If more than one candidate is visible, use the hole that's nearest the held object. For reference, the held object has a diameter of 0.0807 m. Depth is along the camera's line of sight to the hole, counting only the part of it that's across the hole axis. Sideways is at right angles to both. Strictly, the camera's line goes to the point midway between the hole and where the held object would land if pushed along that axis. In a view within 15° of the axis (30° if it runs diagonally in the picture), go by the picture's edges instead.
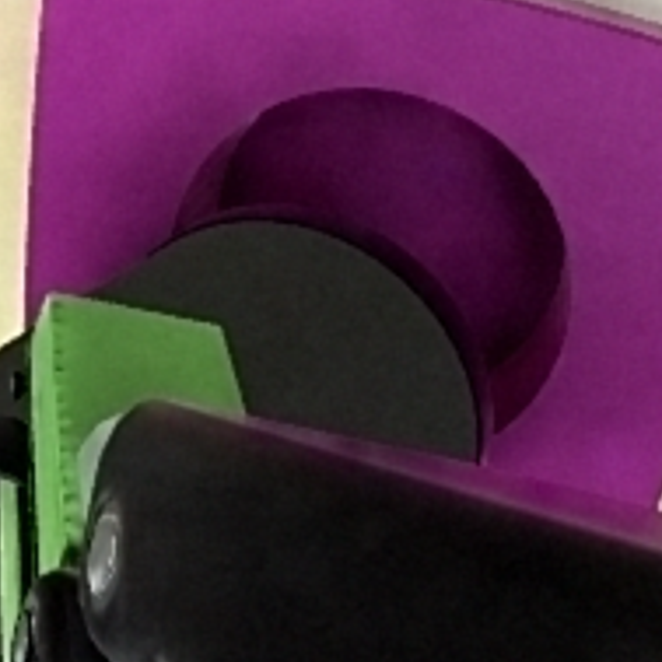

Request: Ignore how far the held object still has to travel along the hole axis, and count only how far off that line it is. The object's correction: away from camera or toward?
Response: Toward the camera.
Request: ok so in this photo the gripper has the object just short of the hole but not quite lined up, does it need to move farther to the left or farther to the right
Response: farther to the right
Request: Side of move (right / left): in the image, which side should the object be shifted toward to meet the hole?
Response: Right
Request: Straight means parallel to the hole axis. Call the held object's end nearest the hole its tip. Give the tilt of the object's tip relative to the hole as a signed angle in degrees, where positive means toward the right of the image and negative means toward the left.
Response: +9°
